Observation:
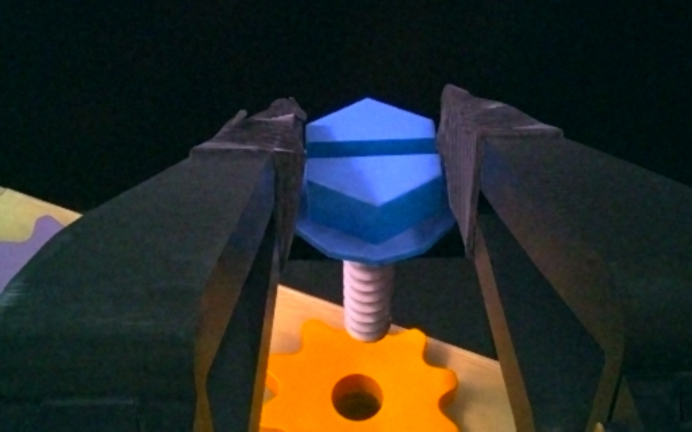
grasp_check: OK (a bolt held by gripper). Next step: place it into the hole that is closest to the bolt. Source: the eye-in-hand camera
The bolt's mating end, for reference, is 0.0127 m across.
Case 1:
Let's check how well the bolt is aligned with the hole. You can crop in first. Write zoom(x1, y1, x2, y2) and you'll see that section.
zoom(210, 102, 540, 432)
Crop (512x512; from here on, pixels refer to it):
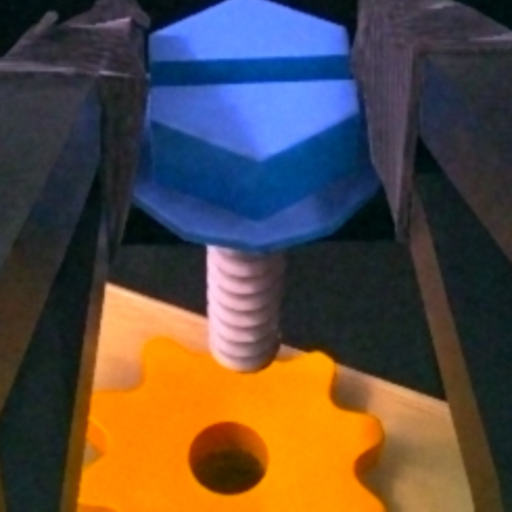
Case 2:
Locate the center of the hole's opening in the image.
[229, 457]
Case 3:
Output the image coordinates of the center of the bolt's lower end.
[245, 343]
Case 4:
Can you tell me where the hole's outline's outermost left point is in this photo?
[188, 455]
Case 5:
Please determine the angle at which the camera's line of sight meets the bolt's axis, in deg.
32
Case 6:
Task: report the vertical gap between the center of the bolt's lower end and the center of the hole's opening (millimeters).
30.5
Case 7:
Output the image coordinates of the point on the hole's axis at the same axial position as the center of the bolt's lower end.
[232, 361]
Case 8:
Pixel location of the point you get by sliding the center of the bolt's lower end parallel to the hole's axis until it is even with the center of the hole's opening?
[240, 440]
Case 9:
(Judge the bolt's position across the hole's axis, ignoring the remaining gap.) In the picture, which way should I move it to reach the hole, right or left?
left
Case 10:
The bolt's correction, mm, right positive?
-1.8 mm
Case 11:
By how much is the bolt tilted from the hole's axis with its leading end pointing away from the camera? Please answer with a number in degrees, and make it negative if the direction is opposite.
0
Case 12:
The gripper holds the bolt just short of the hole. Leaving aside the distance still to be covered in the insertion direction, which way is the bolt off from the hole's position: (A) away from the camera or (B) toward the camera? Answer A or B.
A
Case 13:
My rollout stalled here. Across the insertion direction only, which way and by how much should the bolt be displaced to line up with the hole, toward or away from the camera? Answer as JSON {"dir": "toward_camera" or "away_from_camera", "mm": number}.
{"dir": "toward_camera", "mm": 3.3}
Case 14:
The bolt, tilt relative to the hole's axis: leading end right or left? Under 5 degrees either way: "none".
none
